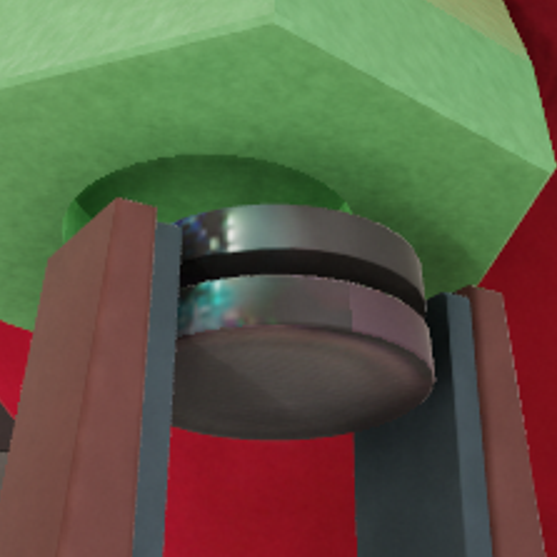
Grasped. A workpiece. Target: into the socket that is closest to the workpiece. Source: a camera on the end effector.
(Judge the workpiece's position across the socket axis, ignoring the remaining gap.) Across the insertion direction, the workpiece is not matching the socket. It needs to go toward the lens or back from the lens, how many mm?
Back from the lens, 6 mm.
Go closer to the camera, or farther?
Farther.
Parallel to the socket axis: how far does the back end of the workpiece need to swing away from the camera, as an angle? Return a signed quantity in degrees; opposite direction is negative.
-3
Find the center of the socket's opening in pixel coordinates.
[209, 237]
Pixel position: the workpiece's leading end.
[270, 274]
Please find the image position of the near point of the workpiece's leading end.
[273, 201]
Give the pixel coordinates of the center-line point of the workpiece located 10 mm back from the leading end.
[274, 362]
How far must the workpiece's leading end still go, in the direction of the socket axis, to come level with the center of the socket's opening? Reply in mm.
8 mm
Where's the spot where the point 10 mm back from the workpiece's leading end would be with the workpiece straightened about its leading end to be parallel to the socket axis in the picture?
[273, 360]
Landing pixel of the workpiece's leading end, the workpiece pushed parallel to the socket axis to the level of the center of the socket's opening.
[268, 211]
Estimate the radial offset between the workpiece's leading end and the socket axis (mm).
9 mm
